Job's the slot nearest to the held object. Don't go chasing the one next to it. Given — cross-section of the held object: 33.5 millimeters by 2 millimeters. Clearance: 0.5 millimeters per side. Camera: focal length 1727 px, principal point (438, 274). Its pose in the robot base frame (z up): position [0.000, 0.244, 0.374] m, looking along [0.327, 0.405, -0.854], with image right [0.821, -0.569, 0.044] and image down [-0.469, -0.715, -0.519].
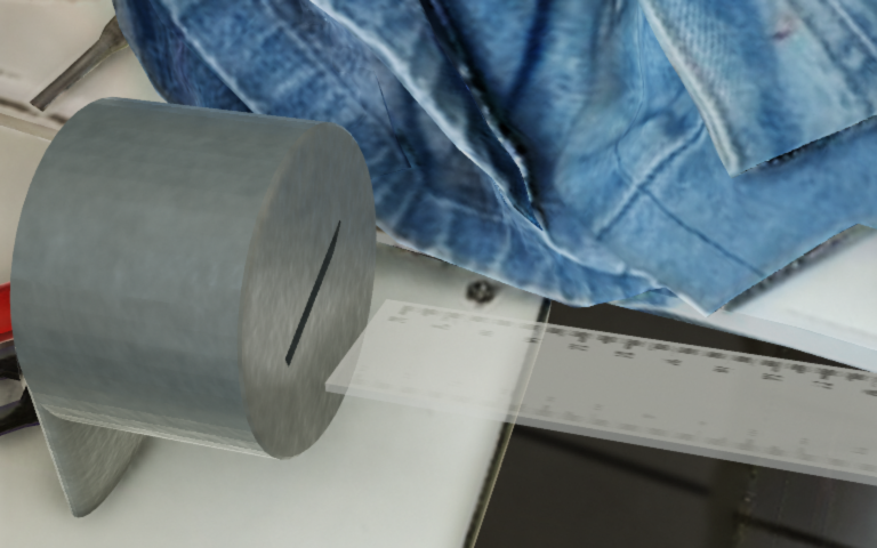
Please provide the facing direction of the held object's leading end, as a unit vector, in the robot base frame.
[-0.60, 0.76, -0.25]

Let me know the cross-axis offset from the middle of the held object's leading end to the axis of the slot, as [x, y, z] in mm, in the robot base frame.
[-2.9, 3.3, 18.1]

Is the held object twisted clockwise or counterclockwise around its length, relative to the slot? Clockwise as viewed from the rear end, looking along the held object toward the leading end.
clockwise

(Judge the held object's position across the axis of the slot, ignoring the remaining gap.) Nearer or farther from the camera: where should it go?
nearer

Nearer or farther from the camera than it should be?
farther

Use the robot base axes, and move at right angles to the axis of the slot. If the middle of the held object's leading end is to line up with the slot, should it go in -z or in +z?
+z

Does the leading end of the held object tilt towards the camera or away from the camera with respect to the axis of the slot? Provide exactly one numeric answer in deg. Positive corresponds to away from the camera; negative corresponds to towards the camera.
1
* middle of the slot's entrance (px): (314, 291)
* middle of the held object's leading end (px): (357, 343)
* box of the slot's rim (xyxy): [286, 219, 339, 365]
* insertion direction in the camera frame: [-0.94, -0.14, 0.31]
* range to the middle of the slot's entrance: 35.1 cm
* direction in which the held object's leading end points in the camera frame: [-0.94, -0.13, 0.33]
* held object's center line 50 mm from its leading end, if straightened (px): (587, 380)
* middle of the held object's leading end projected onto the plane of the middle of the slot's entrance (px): (336, 340)
